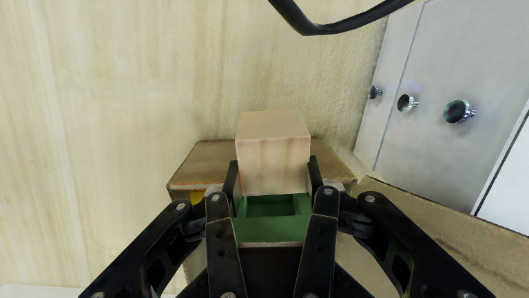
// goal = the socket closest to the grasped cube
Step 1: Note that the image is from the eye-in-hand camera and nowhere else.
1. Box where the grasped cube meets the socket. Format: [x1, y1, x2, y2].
[190, 70, 380, 260]
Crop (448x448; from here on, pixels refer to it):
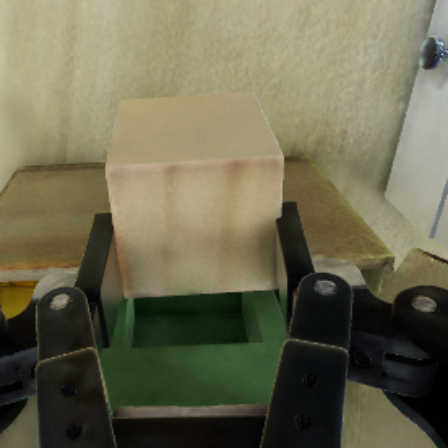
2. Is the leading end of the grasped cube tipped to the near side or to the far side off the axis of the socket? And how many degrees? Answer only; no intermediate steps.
far side, 8°
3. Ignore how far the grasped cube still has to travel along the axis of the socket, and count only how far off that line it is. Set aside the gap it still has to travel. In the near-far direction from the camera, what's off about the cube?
It's too near the camera.
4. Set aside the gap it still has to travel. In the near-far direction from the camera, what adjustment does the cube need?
Move it farther from the camera.
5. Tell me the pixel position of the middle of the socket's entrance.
[189, 302]
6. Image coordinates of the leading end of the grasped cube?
[196, 245]
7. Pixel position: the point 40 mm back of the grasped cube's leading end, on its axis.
[190, 141]
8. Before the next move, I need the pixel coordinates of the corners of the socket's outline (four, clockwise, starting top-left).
[131, 271], [242, 266], [263, 342], [122, 348]
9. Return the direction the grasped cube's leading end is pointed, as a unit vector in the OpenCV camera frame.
[0.06, 0.87, 0.49]
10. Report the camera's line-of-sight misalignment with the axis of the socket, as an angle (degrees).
57°
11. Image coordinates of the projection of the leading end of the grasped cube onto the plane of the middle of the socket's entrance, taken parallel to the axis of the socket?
[198, 319]
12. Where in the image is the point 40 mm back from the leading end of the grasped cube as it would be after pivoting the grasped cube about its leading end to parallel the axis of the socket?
[193, 135]
